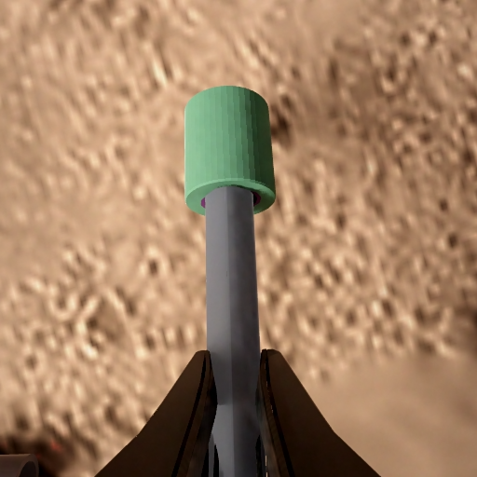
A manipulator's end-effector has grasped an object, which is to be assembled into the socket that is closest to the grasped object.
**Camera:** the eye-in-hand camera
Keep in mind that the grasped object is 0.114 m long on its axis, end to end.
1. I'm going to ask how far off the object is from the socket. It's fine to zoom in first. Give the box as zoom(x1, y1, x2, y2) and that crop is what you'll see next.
zoom(150, 130, 360, 340)
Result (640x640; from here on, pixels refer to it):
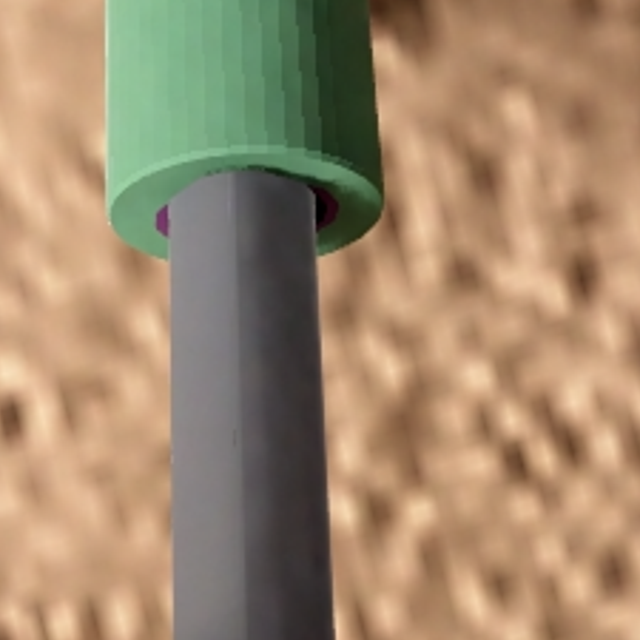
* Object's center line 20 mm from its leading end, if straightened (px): (251, 429)
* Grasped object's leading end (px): (241, 202)
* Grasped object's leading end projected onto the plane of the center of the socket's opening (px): (240, 197)
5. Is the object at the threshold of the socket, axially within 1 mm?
Yes
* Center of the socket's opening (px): (246, 216)
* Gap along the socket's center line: 0.5 mm
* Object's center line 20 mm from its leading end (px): (247, 430)
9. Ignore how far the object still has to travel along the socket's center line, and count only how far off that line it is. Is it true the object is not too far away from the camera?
Yes
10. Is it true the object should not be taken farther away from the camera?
No
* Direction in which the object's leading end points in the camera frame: [-0.03, -0.95, 0.32]
